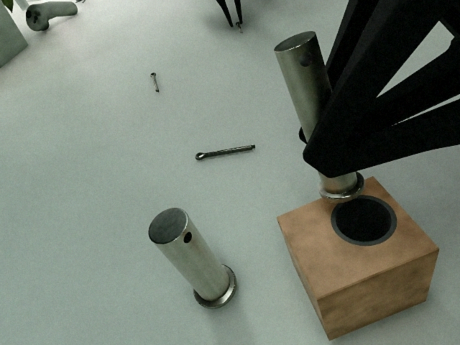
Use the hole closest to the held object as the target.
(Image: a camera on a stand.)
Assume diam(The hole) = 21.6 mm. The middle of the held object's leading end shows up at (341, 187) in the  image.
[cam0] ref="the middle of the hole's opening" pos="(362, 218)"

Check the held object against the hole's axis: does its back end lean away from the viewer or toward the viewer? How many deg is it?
8.7 degrees away
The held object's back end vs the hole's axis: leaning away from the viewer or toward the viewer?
away
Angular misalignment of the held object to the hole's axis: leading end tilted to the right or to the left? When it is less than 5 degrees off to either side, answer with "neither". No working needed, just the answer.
right
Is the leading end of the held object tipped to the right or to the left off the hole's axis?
right
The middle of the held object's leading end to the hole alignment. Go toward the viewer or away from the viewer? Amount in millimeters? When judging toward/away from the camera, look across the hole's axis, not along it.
6.9 mm toward
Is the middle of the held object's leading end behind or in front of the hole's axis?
behind
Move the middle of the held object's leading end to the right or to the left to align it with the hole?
right
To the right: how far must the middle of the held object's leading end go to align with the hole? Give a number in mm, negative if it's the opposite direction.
7.2
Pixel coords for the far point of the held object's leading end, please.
(341, 173)
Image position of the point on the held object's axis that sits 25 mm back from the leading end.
(325, 138)
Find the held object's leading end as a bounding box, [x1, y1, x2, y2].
[319, 173, 365, 203]
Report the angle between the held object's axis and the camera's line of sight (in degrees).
49.5
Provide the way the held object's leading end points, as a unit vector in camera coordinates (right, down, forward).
[0.41, 0.76, 0.51]
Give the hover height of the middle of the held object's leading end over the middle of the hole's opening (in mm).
12.6
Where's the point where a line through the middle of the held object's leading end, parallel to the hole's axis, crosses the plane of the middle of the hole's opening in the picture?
(343, 206)
